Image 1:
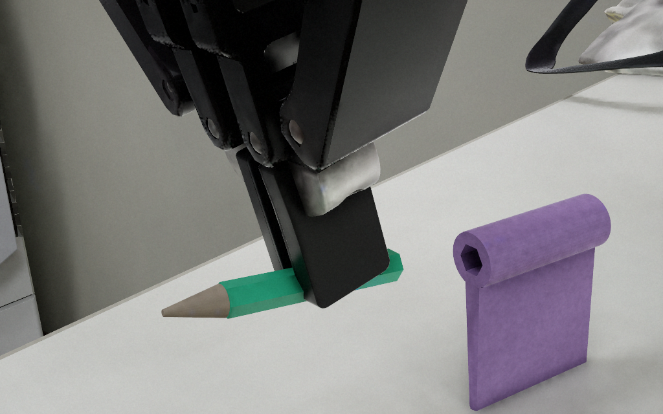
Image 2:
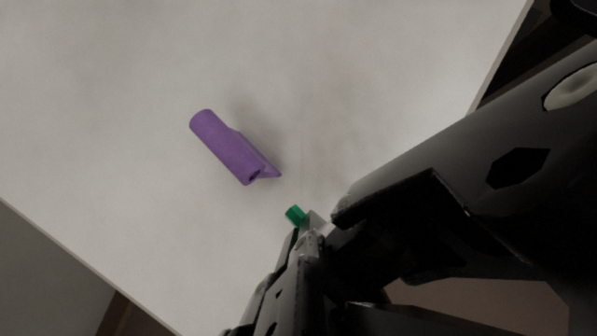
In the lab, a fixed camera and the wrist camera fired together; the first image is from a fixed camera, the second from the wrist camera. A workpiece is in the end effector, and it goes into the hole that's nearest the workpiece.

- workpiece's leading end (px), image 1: (394, 264)
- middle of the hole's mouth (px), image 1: (471, 260)
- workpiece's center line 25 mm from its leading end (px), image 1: (310, 282)
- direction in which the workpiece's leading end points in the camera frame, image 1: [0.83, -0.13, 0.54]
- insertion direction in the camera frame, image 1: [0.85, -0.23, 0.48]
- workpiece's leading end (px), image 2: (289, 210)
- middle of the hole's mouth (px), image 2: (254, 175)
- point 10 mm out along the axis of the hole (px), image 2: (267, 188)
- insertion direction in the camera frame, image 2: [-0.70, -0.69, 0.19]
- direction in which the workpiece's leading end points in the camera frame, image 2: [-0.69, -0.65, 0.31]
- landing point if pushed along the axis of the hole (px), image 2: (252, 171)
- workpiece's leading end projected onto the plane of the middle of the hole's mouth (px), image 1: (477, 237)
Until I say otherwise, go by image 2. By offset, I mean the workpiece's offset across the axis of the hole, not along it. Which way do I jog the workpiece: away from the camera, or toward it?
away
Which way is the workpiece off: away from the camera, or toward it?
toward
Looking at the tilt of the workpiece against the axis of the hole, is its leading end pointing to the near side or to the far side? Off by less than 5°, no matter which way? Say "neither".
far side
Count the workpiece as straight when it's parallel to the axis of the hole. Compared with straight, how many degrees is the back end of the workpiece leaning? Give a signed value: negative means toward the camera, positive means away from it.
-6.9°
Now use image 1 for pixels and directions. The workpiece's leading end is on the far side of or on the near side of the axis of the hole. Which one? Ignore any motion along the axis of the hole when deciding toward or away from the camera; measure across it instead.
near side
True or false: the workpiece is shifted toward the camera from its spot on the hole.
True
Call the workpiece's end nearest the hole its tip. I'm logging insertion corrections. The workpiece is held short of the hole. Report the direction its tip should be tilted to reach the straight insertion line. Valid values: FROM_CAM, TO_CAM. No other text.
TO_CAM
